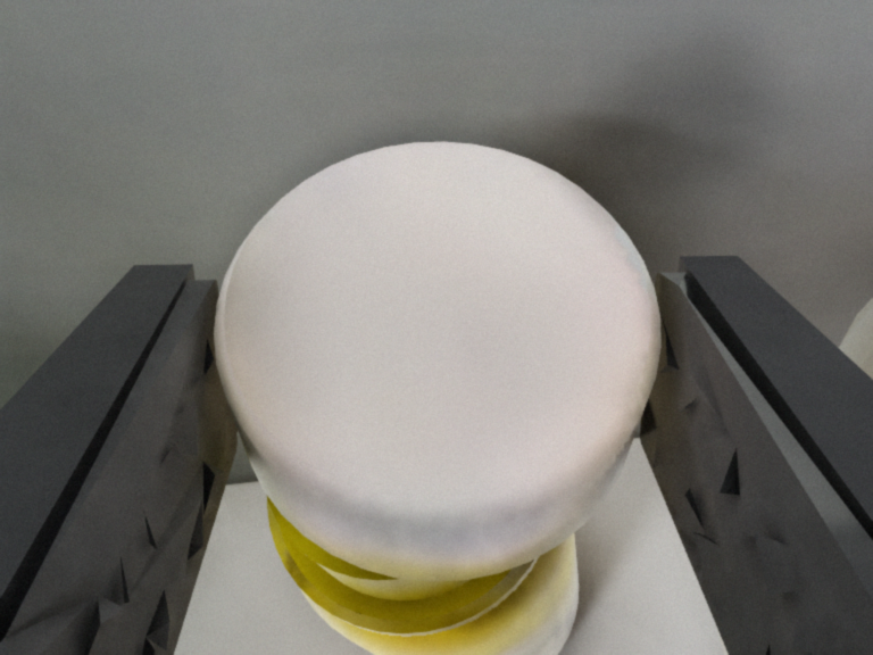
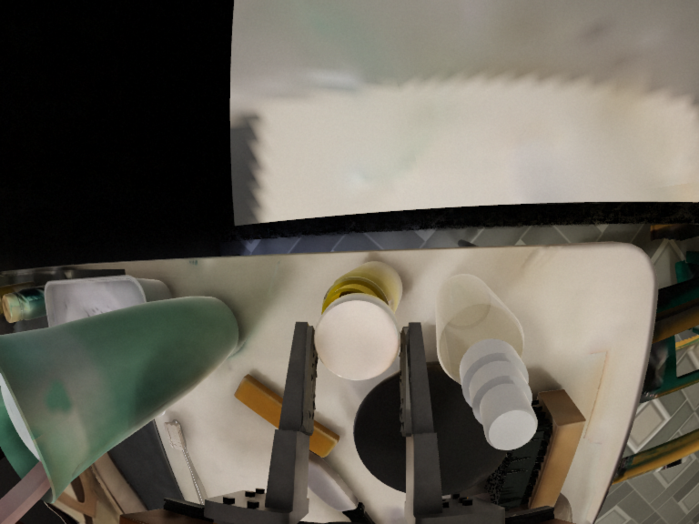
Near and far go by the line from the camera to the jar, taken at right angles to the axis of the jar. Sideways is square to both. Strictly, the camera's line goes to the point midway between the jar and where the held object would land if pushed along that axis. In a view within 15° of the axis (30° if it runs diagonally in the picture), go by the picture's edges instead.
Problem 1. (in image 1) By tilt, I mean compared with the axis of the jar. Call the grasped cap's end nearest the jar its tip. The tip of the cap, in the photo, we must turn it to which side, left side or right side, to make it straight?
right
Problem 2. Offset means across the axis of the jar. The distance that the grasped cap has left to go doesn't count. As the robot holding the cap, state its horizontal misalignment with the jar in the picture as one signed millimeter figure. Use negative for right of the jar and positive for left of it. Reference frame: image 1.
-6.1 mm
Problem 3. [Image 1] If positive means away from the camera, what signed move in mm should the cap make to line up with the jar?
+4.6 mm
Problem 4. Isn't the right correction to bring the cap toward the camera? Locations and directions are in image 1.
No
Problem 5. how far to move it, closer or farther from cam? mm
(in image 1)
farther, 4.6 mm
